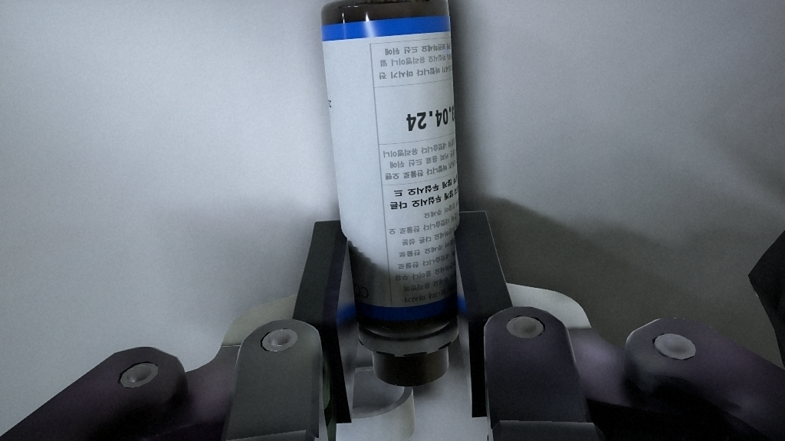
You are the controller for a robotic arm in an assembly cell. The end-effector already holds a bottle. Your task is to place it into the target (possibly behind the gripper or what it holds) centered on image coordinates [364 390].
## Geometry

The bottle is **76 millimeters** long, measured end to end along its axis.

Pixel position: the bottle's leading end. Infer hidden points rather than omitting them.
(411, 367)
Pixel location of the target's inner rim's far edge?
(363, 370)
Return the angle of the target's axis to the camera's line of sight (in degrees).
59
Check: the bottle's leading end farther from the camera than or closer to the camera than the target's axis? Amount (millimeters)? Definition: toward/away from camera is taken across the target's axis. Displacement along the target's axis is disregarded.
2.4 mm closer
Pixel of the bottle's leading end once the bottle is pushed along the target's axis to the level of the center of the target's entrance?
(413, 390)
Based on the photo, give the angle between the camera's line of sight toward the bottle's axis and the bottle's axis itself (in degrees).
60
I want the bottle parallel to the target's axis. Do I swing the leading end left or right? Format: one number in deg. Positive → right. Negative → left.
1
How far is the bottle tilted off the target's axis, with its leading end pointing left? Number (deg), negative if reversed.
1
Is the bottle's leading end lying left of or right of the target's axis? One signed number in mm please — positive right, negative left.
10.8
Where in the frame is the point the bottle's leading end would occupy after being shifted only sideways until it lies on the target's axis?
(361, 368)
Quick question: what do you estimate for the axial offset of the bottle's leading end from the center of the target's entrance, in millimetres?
5.6
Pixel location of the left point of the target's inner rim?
(324, 395)
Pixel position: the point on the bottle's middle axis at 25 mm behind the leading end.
(403, 259)
